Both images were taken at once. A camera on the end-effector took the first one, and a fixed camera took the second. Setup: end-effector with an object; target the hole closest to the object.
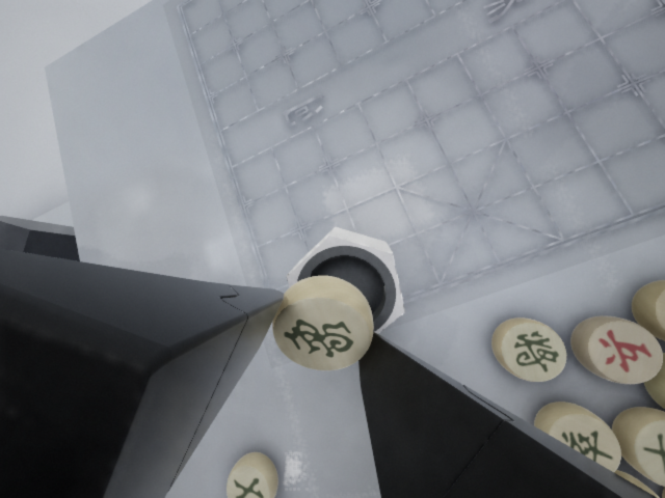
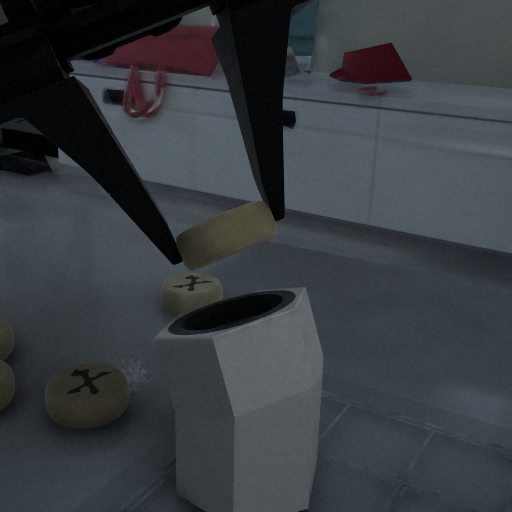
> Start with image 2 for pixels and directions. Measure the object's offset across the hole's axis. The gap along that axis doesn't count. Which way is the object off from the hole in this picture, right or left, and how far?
Right, 6 mm
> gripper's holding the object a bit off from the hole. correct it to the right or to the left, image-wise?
to the left
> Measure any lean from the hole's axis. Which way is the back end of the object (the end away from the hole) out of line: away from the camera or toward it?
Away from the camera
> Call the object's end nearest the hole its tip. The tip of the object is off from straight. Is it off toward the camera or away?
toward
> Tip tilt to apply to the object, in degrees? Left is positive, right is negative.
+8°
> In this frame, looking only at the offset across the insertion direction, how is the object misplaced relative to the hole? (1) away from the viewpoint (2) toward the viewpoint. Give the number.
1
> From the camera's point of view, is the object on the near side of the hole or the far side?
The far side.
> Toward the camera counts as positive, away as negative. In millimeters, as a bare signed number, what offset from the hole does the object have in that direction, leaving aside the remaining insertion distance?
-3
